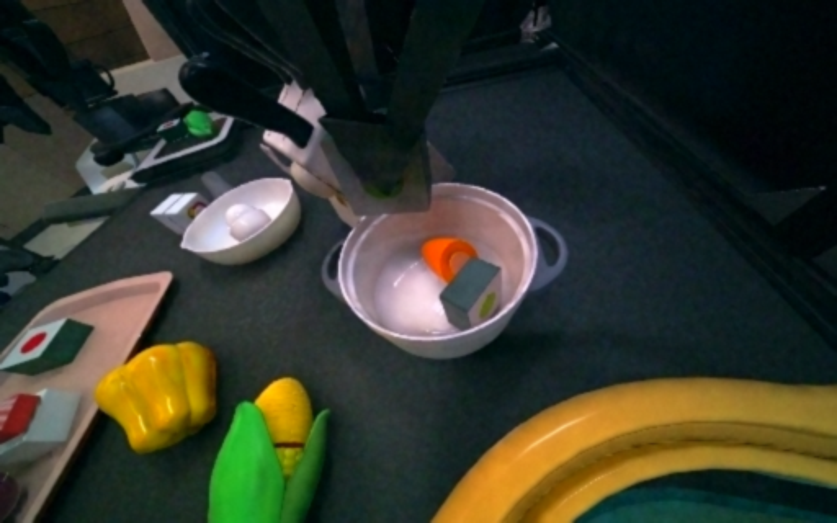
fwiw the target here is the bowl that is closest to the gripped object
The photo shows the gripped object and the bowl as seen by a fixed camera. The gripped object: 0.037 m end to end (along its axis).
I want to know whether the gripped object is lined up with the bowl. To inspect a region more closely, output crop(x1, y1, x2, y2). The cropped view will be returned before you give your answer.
crop(80, 93, 510, 523)
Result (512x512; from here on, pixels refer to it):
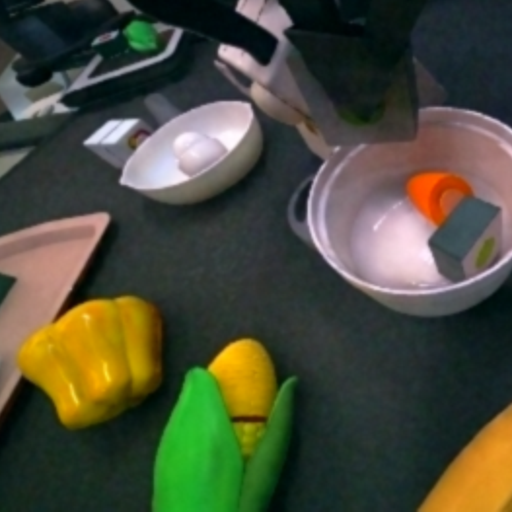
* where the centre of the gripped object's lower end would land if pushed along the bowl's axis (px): (393, 182)
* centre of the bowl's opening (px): (417, 180)

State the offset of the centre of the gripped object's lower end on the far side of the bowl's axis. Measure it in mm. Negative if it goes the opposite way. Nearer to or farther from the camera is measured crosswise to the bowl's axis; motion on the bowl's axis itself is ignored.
3

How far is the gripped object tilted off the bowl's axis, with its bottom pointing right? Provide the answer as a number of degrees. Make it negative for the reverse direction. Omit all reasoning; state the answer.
-1.5
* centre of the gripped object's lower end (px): (374, 127)

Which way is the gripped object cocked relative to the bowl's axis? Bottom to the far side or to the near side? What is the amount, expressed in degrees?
far side, 0.9 degrees

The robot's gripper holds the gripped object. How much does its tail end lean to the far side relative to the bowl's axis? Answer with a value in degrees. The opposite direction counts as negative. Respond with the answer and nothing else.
-0.9
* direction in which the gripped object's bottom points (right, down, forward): [0.16, 0.59, 0.79]
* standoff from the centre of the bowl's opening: 35 mm

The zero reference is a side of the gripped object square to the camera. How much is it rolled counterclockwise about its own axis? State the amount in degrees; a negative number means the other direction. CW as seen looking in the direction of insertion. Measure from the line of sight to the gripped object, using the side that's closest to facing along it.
-18.5

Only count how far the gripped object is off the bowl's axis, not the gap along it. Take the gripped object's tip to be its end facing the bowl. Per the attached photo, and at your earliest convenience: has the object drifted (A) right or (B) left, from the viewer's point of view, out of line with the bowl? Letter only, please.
B

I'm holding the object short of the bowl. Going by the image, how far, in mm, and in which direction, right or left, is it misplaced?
12 mm, left
